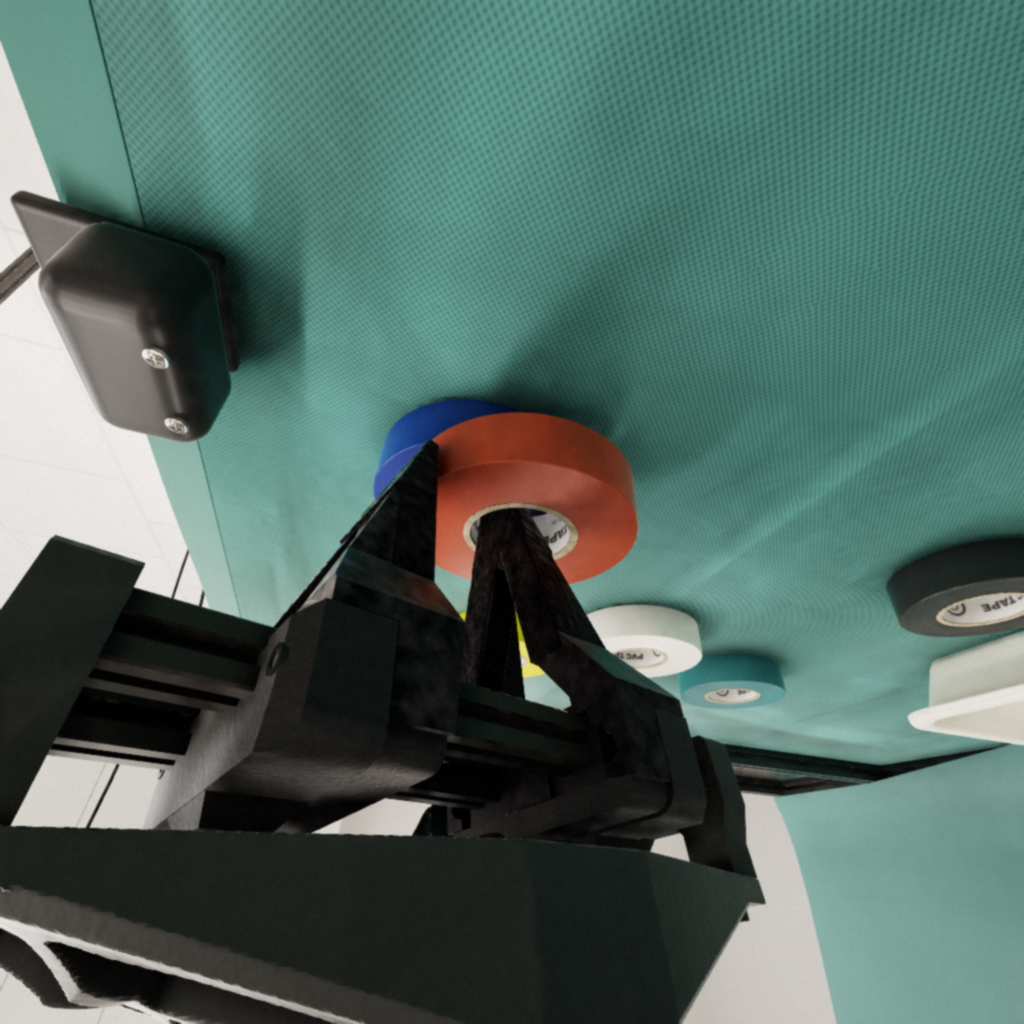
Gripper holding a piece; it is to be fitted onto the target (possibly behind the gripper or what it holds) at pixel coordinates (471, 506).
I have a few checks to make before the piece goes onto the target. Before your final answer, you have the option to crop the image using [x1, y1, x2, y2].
[260, 110, 800, 650]
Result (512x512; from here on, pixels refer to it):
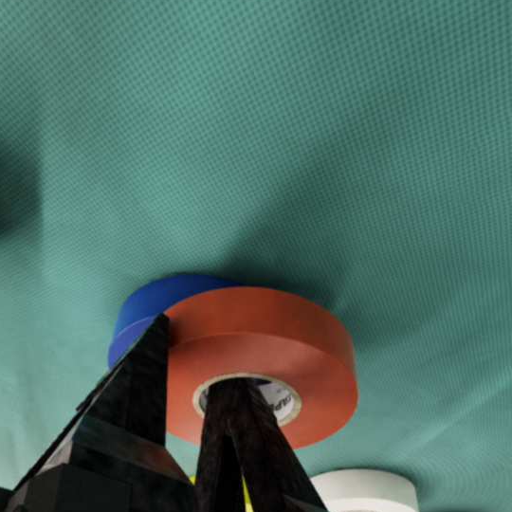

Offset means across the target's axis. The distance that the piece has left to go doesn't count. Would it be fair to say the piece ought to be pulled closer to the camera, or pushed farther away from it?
pushed

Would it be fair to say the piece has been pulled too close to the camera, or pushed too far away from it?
pulled
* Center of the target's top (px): (200,376)
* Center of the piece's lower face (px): (248,360)
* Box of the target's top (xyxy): [106, 312, 293, 422]
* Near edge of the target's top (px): (202,312)
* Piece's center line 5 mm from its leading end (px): (248,371)
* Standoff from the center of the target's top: 2.4 mm
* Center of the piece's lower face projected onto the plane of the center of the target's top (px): (249,355)
